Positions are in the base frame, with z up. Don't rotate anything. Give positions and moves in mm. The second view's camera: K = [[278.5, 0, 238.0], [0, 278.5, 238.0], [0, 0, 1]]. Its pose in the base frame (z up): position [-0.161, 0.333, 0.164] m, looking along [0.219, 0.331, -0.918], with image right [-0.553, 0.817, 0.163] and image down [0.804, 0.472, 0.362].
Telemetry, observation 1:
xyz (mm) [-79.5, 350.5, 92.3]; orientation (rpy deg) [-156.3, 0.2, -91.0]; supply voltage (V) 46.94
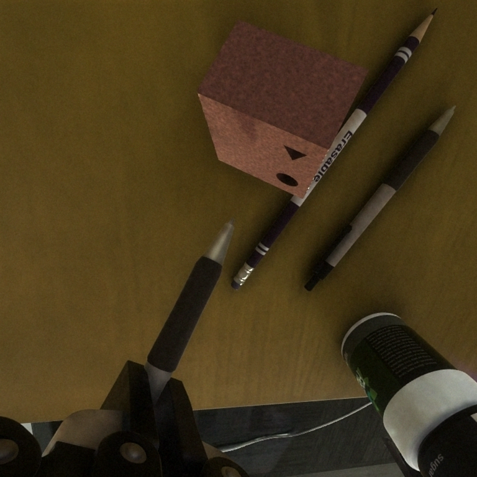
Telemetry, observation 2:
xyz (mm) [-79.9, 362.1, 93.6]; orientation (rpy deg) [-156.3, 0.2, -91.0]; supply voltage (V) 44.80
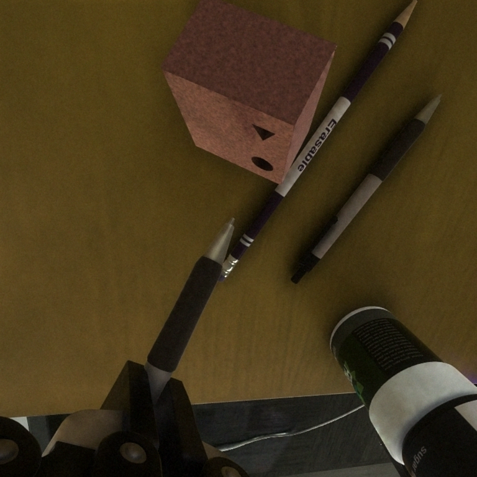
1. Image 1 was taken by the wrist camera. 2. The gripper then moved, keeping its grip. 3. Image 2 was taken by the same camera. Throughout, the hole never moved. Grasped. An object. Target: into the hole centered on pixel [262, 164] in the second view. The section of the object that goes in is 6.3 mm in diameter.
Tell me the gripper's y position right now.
362.1 mm
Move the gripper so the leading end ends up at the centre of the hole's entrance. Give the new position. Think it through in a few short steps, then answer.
Now at [-79.9, 362.1, 93.6]
Move by [-22.8, -0.7, -5.7]
x: -79.9 - 22.8 = -102.7
y: 362.1 - 0.7 = 361.4
z: 93.6 - 5.7 = 87.9
Answer: [-102.7, 361.4, 87.9]
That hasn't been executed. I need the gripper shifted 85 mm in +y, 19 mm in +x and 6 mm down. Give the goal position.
[-60.9, 447.1, 87.6]
